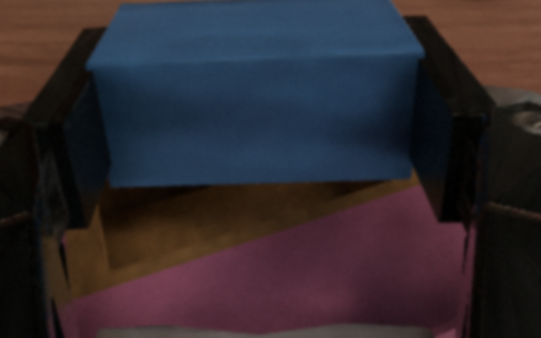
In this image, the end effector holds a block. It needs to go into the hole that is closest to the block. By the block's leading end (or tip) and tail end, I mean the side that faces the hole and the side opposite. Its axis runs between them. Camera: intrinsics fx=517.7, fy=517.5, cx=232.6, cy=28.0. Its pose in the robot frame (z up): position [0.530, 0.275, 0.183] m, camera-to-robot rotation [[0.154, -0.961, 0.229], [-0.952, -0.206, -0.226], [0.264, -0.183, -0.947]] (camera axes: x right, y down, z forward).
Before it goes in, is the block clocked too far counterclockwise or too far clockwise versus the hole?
clockwise
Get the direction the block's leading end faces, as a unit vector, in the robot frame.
[-0.76, -0.34, -0.55]
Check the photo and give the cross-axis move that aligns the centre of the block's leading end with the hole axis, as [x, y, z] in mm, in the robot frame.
[0.3, 4.7, -3.3]
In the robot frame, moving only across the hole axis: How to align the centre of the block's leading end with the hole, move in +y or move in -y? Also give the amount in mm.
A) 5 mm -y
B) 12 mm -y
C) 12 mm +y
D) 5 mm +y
D
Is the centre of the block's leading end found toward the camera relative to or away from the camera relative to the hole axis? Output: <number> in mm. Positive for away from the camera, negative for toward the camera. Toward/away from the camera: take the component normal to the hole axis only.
-2
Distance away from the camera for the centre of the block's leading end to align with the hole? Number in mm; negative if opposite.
2
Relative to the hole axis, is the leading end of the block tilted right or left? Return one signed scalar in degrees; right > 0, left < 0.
0
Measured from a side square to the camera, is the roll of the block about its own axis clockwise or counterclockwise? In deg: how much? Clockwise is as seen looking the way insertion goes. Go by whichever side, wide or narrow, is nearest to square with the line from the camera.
1 deg clockwise
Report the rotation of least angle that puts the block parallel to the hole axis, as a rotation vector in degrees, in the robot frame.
[0, 0, 0]
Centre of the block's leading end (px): [257, 140]
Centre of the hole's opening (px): [235, 172]
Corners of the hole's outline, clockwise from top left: [89, 165], [322, 104], [394, 179], [107, 272]
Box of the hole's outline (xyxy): [89, 104, 394, 272]
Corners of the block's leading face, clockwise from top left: [136, 108], [378, 99], [412, 181], [108, 189]
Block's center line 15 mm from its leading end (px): [254, 81]
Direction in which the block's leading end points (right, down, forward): [0.06, 0.90, 0.42]
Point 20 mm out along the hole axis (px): [231, 99]
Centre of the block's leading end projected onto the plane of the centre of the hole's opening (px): [258, 177]
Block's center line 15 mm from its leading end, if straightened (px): [255, 81]
